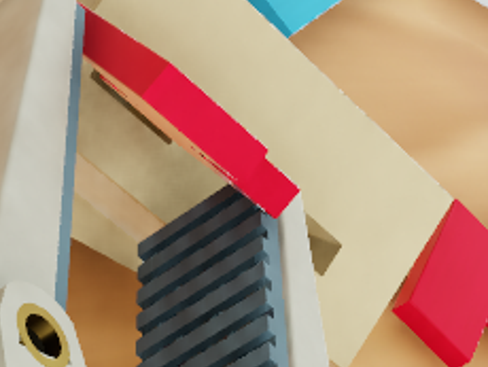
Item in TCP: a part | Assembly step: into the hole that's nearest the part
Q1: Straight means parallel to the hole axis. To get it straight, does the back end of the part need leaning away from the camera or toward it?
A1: Away from the camera

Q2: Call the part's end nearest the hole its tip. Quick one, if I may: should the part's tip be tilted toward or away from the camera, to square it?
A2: Toward

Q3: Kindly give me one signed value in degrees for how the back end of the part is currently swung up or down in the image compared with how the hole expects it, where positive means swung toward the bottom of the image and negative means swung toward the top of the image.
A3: +9.6°

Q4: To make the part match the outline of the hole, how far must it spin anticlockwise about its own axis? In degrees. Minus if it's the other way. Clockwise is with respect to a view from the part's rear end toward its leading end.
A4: 0.5
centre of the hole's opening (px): [141, 94]
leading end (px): [151, 97]
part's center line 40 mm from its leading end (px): [284, 195]
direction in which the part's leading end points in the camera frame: [-0.27, -0.30, 0.92]
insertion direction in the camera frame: [-0.47, -0.17, 0.87]
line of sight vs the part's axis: 25.7°
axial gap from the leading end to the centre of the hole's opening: 2.3 mm
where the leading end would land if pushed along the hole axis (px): [141, 95]
